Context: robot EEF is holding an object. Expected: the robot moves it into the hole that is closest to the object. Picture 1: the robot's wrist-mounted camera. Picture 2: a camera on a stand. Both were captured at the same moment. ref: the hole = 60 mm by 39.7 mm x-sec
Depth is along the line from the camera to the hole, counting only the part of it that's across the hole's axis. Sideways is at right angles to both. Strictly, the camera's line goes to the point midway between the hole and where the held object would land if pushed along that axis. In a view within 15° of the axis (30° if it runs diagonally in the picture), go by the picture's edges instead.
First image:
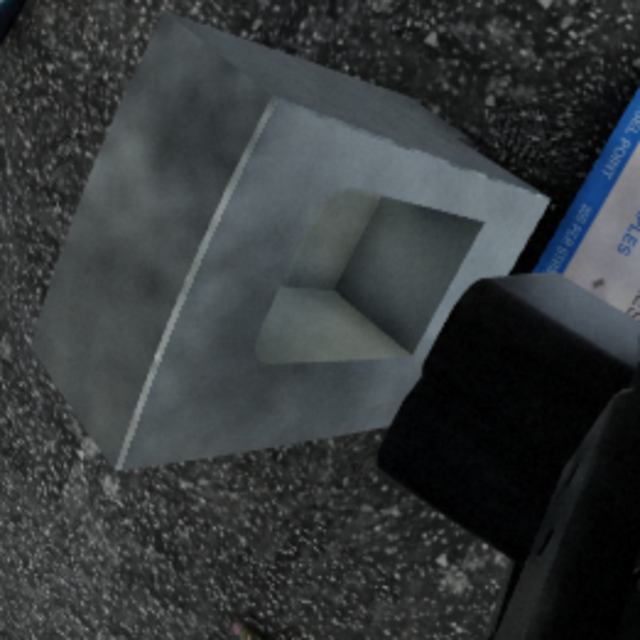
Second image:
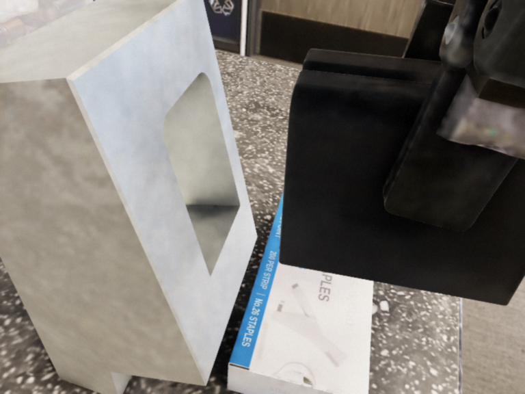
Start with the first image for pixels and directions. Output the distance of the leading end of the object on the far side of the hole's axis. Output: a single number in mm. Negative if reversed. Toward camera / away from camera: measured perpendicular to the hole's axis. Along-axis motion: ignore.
-6
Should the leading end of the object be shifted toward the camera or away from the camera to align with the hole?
away
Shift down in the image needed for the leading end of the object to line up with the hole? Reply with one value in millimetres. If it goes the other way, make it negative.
0
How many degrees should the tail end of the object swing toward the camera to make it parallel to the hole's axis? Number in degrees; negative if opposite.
10
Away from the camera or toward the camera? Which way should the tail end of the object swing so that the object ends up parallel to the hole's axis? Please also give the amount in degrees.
toward, 10°
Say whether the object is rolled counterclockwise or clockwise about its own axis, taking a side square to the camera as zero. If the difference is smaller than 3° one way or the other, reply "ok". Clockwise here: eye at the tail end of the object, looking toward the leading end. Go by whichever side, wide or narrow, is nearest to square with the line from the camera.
counterclockwise
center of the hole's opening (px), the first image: (377, 285)
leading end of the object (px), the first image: (469, 357)
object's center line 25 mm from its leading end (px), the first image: (579, 427)
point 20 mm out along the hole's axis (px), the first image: (443, 337)
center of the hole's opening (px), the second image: (208, 173)
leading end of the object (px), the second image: (292, 155)
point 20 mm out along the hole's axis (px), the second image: (264, 173)
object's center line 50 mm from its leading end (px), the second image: (457, 178)
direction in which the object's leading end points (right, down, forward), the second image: [-0.98, -0.15, 0.16]
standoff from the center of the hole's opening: 29 mm
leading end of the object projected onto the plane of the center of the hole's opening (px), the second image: (206, 156)
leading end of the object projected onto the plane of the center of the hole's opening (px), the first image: (366, 276)
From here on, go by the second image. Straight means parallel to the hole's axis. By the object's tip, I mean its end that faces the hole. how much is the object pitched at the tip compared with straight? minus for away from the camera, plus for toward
+6°
